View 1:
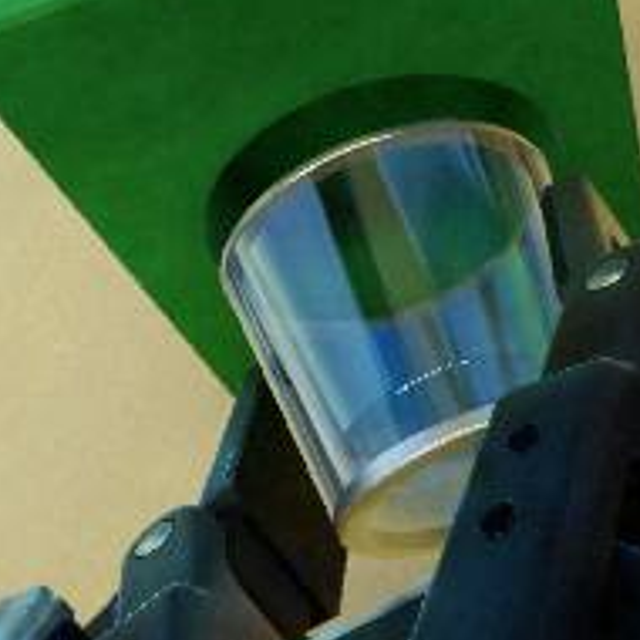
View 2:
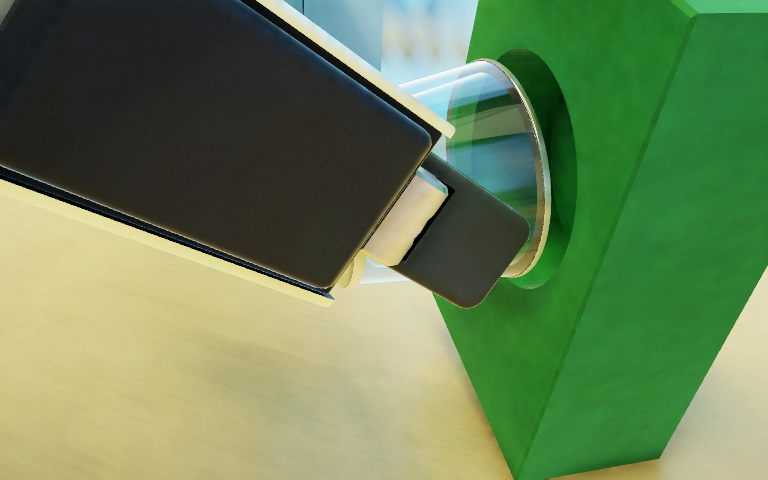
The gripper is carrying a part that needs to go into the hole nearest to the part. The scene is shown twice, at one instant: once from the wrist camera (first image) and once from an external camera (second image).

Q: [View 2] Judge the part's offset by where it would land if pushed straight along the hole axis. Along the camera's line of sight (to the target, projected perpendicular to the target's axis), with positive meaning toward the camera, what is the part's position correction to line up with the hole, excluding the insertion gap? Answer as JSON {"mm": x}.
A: {"mm": 1}
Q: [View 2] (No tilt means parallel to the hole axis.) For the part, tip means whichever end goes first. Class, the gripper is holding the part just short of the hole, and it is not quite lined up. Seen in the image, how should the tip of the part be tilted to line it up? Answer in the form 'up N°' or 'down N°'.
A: down 5.7°
